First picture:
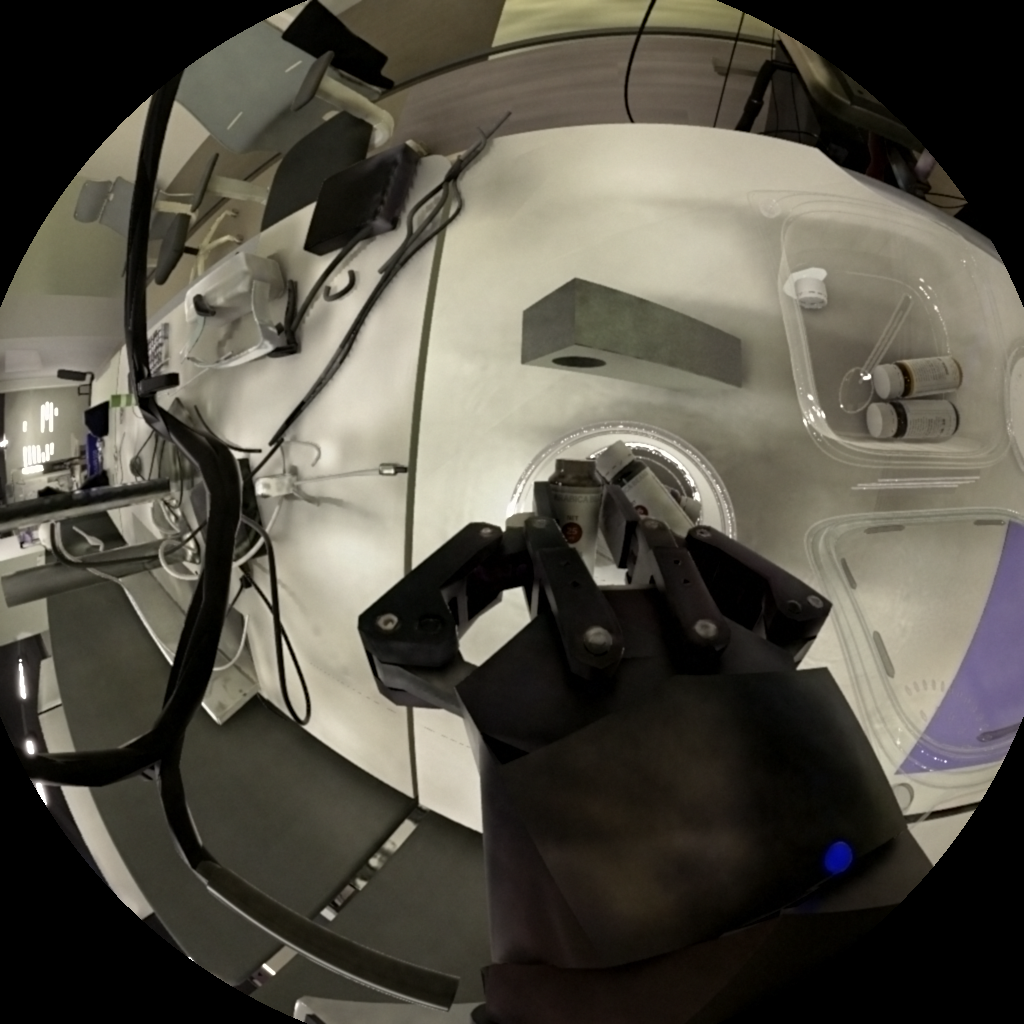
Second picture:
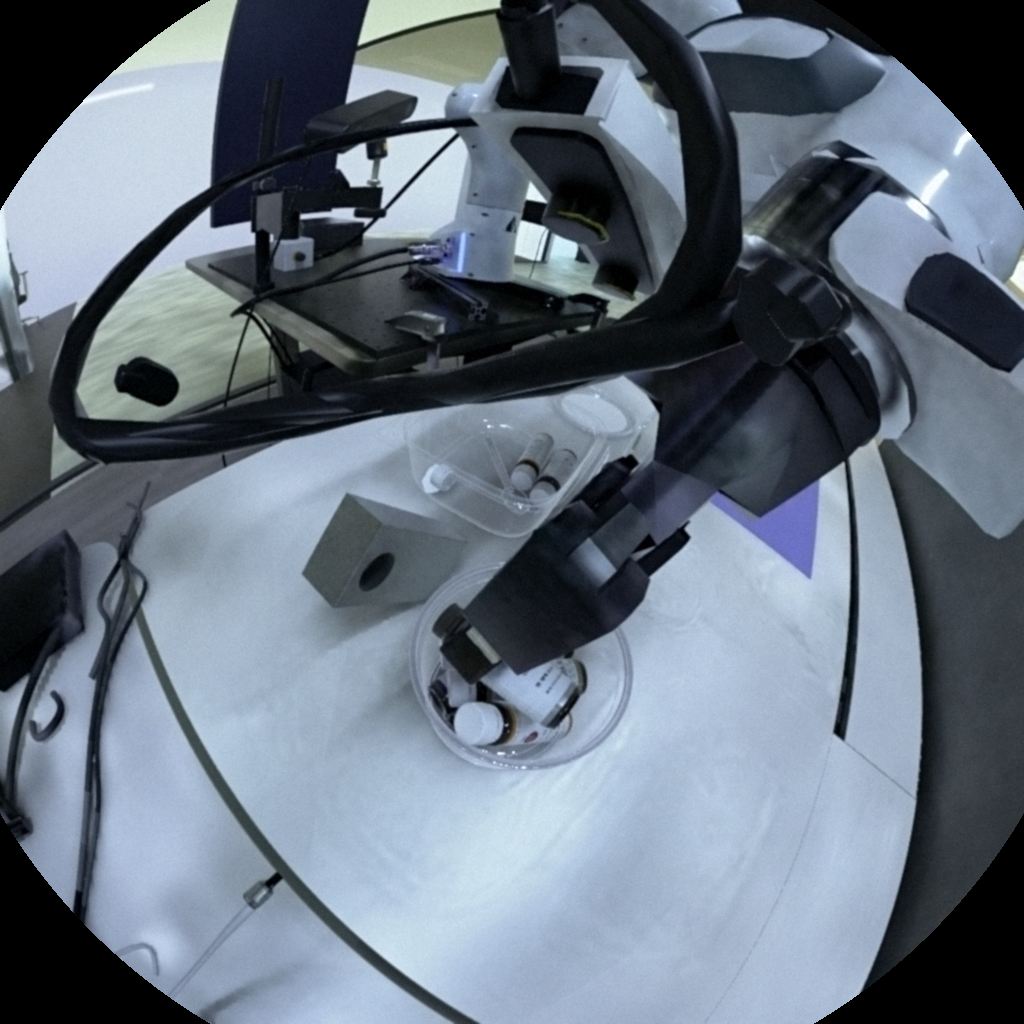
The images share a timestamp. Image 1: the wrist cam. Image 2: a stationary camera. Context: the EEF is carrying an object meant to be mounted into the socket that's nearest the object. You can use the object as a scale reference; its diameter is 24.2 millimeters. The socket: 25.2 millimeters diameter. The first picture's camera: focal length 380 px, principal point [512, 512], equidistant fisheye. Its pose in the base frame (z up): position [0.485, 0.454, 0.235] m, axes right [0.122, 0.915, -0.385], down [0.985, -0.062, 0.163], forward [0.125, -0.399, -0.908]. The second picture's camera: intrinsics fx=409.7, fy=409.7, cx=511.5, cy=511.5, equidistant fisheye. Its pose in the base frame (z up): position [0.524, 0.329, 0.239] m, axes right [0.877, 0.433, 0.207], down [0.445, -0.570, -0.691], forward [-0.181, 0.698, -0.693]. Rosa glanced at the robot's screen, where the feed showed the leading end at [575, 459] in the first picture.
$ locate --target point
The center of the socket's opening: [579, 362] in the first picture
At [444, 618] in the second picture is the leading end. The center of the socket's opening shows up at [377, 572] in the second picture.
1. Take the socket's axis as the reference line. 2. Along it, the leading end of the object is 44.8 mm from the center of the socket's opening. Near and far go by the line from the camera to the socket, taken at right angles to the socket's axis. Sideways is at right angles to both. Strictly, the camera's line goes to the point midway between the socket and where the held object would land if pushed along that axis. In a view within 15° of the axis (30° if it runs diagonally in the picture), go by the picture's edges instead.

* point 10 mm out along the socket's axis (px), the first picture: [578, 383]
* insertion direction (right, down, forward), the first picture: [0.04, -0.98, -0.19]
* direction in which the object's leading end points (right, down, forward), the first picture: [0.04, -0.98, -0.19]
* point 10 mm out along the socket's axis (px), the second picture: [390, 584]
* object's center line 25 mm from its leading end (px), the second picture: [486, 651]
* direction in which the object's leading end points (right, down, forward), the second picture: [-0.79, -0.53, 0.30]
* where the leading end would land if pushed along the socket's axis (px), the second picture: [379, 562]
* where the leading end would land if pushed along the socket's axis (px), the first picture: [579, 359]
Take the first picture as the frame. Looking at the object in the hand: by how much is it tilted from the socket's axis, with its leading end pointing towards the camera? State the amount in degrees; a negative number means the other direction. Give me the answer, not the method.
0
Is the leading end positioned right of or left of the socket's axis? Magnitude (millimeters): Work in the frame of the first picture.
0.3 mm right
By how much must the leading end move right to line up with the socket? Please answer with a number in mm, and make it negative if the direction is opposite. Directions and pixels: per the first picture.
-0.3
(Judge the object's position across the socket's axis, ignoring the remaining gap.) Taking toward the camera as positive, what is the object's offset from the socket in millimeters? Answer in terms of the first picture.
7.1 mm
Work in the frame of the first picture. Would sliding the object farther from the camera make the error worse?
No
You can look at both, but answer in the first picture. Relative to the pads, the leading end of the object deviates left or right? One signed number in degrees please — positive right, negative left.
1
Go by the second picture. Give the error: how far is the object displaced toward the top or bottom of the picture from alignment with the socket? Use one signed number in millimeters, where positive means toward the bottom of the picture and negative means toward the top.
-4.6 mm
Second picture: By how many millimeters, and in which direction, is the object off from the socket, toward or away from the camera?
5.4 mm toward the camera
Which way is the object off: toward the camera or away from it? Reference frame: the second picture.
Toward the camera, 5.4 mm.
